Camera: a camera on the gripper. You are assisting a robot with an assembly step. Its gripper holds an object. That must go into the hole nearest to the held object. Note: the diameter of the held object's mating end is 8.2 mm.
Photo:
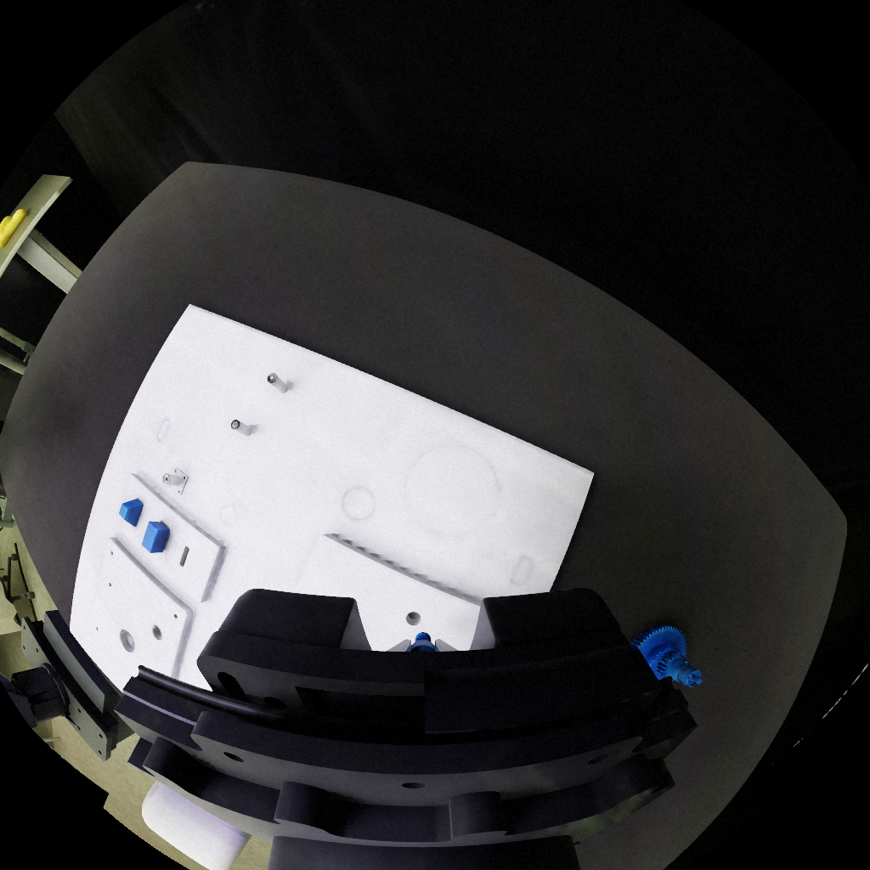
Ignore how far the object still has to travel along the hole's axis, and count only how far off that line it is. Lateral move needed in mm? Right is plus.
-6.4 mm
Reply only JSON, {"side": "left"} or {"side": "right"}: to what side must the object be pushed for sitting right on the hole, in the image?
{"side": "left"}
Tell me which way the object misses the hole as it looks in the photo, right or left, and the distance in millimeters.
Right, 6.4 millimeters
